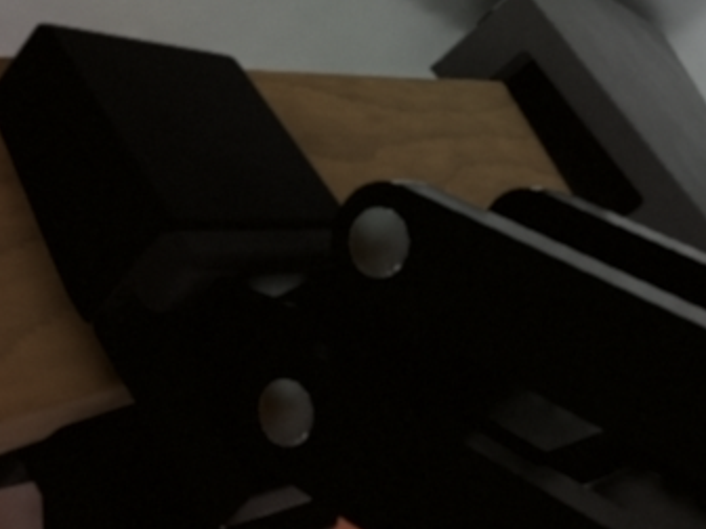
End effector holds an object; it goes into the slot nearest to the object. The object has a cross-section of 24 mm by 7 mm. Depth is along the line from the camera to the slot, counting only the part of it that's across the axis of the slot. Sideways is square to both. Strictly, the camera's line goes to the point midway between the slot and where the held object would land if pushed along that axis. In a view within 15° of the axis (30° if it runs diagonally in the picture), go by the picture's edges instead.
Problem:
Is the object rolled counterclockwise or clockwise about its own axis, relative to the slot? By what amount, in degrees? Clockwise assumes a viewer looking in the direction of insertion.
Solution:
4° clockwise
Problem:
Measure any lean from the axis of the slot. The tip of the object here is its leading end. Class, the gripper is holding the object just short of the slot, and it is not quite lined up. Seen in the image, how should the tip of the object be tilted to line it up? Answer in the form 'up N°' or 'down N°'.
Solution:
up 7°
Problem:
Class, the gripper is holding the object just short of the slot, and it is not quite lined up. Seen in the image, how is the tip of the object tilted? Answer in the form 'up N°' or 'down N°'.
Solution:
down 7°
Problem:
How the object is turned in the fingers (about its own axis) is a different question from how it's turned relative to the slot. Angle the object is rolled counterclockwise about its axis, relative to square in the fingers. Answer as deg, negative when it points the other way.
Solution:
-10
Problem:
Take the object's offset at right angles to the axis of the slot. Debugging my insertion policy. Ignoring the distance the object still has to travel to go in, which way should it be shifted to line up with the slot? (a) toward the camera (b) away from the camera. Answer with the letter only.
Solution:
a
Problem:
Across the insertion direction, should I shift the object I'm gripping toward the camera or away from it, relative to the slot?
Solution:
I should shift it toward the camera.
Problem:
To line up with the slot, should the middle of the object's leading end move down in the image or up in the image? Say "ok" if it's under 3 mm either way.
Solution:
ok
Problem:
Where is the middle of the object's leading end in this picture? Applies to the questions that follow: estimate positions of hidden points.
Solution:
[529, 175]
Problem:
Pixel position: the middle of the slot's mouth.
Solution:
[560, 144]
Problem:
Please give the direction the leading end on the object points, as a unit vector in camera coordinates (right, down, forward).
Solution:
[0.46, -0.06, 0.89]
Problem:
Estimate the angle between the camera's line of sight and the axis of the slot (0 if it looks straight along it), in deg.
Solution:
20
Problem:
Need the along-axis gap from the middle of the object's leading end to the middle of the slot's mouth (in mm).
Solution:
12
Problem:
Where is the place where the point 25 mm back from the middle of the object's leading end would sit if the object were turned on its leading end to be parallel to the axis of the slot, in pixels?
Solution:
[448, 214]
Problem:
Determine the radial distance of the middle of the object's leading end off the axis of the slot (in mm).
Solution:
2
